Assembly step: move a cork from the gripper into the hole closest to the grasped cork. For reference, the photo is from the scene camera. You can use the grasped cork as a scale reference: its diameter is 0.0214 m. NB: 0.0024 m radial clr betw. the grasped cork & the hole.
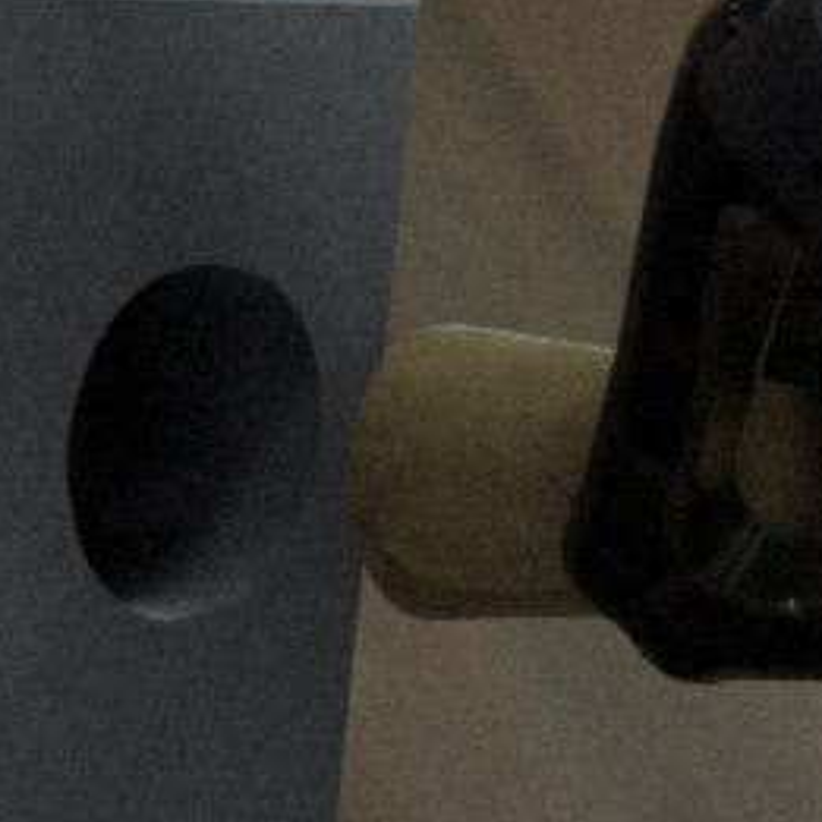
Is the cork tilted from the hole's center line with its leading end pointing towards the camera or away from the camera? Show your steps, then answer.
Leading end at (438, 470)
30 mm back along its center line: (778, 496)
If it were straight, that would be at (755, 536)
The difference has a component of 17.2 px away from the camera
At about 9.31 px/mm, that's 17.2 / 9.31 = 1.8 mm
Its tail end leans asin(1.8 / 30) = 3° that way, so its leading end points towards the camera
Answer: Towards

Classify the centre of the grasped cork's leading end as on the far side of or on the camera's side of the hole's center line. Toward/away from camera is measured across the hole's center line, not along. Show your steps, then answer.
Leading end at (438, 470), hole at (195, 440)
Gap along the axis ≈ 19.5 mm
Pushed straight in, it lands at (242, 429)
Its miss has a component of 44.2 px away from the camera
Scale that way ≈ 9.43 px/mm
Offset = 44.2 / 9.43 = 4.7 mm
Answer: Far side

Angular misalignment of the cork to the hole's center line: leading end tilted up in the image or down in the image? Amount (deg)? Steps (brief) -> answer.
Leading end at (438, 470)
30 mm back along its center line: (778, 496)
If it were straight, that would be at (755, 536)
The difference has a component of 43.9 px up in the image
At about 14.45 px/mm, that's 43.9 / 14.45 = 3.0 mm
Its tail end leans asin(3.0 / 30) = 6° that way, so its leading end points down in the image
Answer: 6° down

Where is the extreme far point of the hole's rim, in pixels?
(316, 465)

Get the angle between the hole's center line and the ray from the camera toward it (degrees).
47

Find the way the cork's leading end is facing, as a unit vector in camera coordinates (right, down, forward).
[-0.74, -0.06, 0.67]
